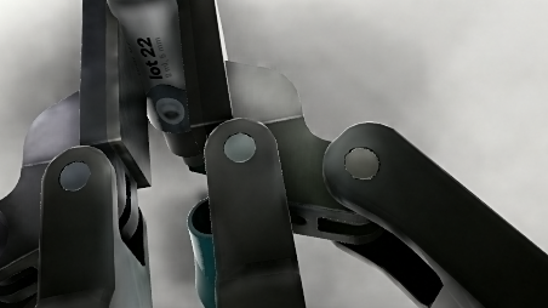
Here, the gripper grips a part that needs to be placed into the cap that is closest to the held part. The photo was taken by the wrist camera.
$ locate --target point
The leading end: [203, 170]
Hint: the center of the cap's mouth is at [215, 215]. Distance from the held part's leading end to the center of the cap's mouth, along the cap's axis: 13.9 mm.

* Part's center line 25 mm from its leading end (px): [184, 105]
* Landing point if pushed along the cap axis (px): [216, 208]
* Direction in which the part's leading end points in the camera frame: [0.18, 0.75, 0.64]
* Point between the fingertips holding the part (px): [157, 8]
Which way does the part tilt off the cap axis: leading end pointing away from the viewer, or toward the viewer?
Away
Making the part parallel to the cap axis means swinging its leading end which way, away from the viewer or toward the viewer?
Toward
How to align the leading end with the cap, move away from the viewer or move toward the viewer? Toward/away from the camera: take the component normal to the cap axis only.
Toward
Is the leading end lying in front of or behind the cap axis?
Behind
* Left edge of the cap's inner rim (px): [191, 223]
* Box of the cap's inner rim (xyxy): [191, 197, 240, 234]
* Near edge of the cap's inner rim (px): [221, 232]
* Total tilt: 12°
